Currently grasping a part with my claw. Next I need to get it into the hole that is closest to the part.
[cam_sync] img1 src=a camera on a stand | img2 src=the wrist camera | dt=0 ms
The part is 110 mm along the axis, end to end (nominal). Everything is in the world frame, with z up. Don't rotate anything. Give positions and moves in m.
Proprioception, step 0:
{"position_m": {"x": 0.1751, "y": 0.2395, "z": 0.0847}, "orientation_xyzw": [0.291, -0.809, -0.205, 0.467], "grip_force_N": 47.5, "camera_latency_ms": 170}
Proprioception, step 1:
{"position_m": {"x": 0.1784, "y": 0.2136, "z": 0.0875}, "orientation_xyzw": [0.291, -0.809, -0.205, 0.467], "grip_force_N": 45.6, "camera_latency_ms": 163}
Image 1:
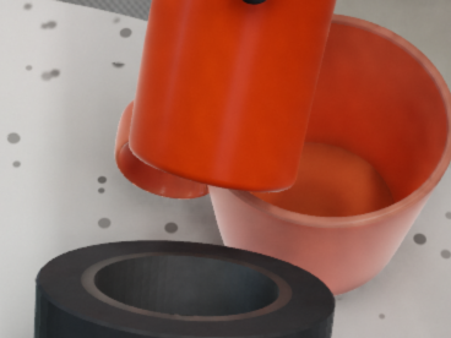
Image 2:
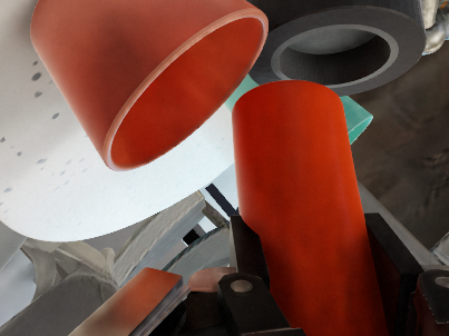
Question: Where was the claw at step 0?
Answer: {"x": 0.1751, "y": 0.2395, "z": 0.0847}
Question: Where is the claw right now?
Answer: {"x": 0.1784, "y": 0.2136, "z": 0.0875}
